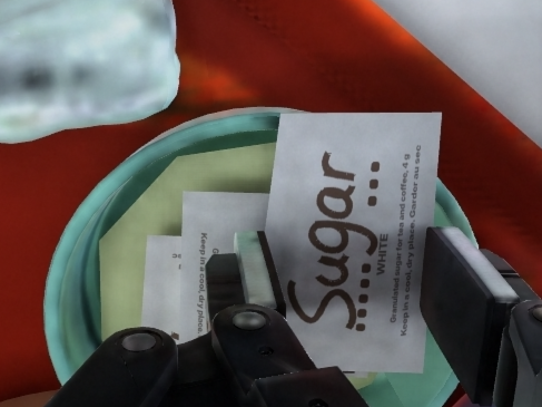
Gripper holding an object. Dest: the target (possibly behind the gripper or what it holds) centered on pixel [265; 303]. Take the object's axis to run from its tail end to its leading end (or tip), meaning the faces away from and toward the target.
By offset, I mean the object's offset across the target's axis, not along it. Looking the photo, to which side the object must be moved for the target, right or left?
Left
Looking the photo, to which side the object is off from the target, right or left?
Right
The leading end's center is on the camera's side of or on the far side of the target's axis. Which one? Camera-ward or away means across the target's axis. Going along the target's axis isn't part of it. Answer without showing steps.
camera's side
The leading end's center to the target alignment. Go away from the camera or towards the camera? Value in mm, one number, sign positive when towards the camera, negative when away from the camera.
-15
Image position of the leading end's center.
x=346, y=252
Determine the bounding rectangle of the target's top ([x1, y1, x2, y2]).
[201, 219, 335, 380]
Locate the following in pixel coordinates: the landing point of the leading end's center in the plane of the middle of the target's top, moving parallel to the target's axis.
x=334, y=226
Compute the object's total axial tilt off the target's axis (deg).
1°
